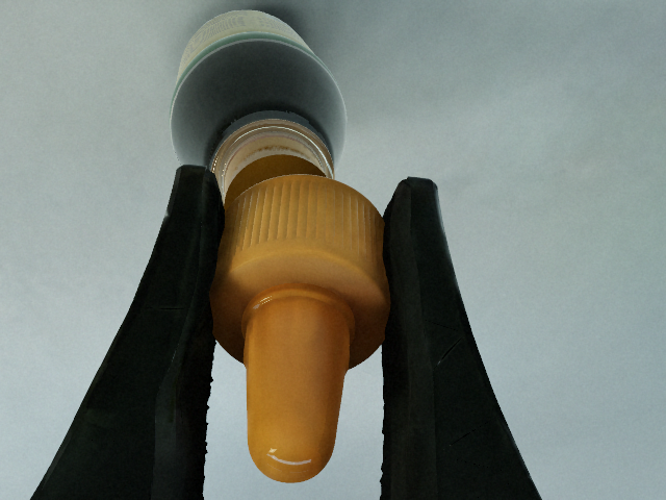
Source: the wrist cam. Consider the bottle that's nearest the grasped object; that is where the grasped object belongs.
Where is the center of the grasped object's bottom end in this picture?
[303, 244]
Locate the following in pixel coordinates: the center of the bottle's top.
[280, 208]
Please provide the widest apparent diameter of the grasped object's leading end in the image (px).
171
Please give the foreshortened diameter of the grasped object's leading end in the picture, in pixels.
132
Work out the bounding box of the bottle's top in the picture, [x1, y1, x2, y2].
[223, 154, 335, 258]
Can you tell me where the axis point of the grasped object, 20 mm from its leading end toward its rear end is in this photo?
[298, 324]
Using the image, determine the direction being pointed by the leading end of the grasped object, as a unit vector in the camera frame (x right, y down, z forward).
[0.01, -0.64, 0.77]
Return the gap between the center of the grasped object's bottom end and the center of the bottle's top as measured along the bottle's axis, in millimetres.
30.2
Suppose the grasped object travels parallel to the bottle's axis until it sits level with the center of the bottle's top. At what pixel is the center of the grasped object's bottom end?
[286, 187]
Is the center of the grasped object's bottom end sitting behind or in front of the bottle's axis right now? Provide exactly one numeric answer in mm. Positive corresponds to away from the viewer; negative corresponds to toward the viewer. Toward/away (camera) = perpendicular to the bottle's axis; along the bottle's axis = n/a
-4.6
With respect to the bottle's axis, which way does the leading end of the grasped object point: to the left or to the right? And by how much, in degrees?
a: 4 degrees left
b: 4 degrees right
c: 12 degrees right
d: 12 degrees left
c
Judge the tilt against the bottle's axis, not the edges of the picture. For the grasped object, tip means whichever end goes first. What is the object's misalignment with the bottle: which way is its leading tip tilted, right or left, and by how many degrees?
Right, 12 degrees
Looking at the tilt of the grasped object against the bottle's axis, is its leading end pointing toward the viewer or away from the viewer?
toward
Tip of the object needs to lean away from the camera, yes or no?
Yes
